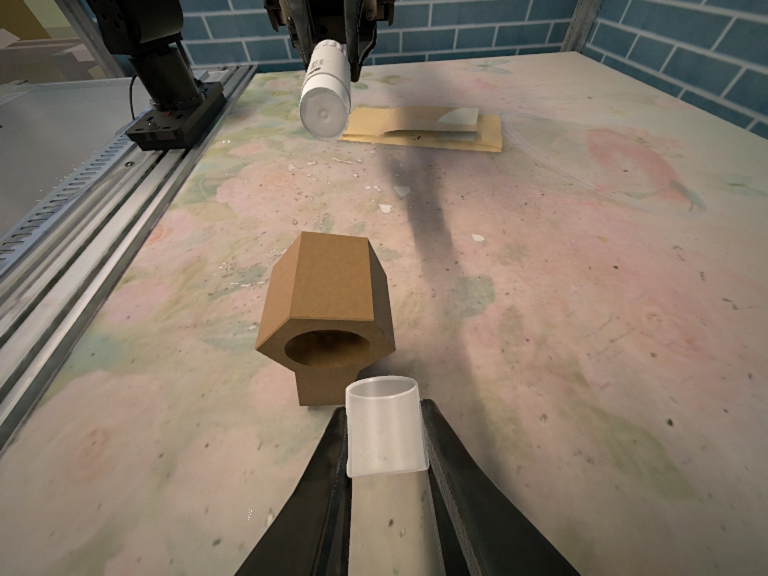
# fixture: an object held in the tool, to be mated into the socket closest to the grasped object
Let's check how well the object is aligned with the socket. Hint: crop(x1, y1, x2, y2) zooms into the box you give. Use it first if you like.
crop(220, 270, 500, 550)
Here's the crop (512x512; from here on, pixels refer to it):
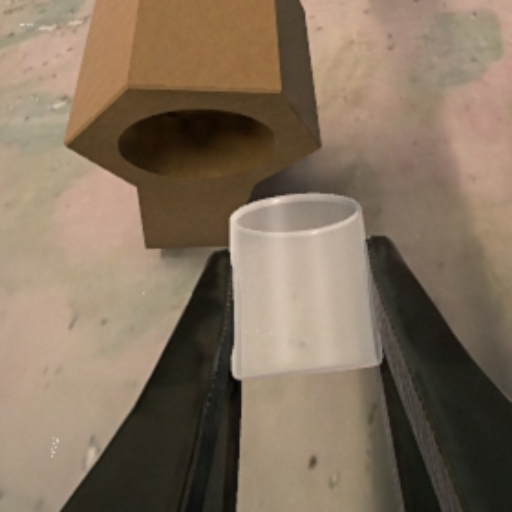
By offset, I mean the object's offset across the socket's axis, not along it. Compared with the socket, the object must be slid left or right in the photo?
Left
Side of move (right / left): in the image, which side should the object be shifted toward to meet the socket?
Left
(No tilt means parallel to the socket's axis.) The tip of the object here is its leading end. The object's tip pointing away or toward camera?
toward
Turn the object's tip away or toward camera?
away
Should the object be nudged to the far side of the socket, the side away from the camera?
No
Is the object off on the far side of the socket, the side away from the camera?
Yes
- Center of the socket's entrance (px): (199, 147)
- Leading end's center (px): (295, 215)
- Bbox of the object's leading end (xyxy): [230, 193, 360, 232]
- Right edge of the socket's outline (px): (277, 144)
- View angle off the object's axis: 74°
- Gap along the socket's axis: 13 mm
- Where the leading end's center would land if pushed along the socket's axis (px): (290, 152)
